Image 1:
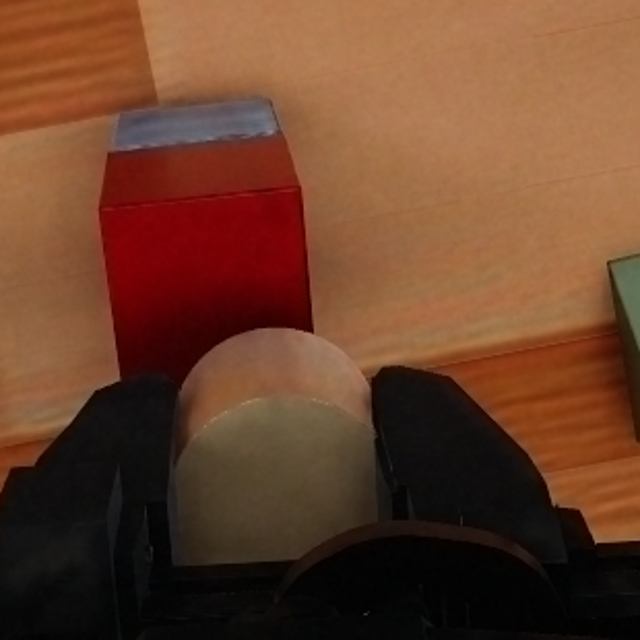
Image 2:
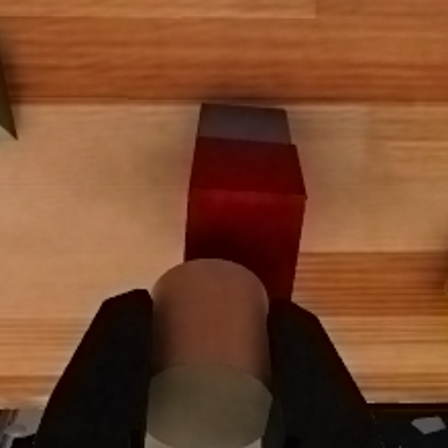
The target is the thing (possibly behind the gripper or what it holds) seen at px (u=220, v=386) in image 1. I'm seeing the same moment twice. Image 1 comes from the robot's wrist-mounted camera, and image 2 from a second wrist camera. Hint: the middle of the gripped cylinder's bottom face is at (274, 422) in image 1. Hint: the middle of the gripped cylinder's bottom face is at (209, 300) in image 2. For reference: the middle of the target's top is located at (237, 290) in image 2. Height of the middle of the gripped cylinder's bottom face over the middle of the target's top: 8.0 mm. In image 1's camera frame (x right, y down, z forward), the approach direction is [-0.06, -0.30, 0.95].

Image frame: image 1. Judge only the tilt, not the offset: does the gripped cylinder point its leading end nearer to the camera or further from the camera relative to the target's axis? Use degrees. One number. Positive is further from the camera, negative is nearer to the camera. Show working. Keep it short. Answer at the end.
If it were straight, the gripped cylinder would be seen about 26° from end-on
It's seen about 20° from end-on
Its tail end leans 26 - 20 = 6° nearer to the camera, so its leading end points further from the camera
Answer: 6
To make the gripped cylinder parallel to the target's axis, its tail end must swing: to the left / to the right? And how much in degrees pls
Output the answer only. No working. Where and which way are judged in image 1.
Left, 1°
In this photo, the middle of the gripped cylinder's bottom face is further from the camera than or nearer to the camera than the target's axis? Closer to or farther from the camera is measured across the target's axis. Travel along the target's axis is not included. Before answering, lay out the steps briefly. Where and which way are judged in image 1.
Image 1: leading end at (274, 422), target at (220, 386)
Image 2: leading end at (209, 300), target at (237, 290)
Let g be the gap along the axis, d the offset away from image 1's camera, and s the offset to the right in image 1
s ≈ 7.2 mm
In image 1 it looks 5.9 mm out along the axis: 0.41 g + 0.91 d - 0.04 s = 5.9
In image 2 it looks 2.3 mm out along the axis: 0.64 g - 0.77 d - 0.04 s = 2.3
Solving: g = 7.9 mm, d = 3.2 mm
Answer: Further
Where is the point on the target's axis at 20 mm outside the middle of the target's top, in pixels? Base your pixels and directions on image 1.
(226, 446)
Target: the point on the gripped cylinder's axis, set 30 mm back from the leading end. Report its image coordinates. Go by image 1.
(292, 505)
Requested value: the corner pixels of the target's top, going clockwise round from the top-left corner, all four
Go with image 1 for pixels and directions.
(95, 207), (302, 184), (334, 550), (145, 572)
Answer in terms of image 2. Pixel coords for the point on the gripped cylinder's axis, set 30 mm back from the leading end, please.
(199, 411)
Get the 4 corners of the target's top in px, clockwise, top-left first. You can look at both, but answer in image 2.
(186, 188), (307, 197), (280, 378), (175, 372)
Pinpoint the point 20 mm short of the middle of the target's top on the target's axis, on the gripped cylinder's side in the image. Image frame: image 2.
(236, 348)
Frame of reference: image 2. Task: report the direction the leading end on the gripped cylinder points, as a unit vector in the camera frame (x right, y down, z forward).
[0.00, -0.47, 0.88]
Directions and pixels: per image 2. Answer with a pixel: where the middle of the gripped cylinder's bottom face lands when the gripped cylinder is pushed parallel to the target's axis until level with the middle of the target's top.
(210, 279)
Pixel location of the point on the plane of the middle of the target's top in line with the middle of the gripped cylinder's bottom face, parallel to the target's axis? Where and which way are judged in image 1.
(270, 399)
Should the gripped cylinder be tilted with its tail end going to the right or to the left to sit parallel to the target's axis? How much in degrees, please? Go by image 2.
Right, 1°
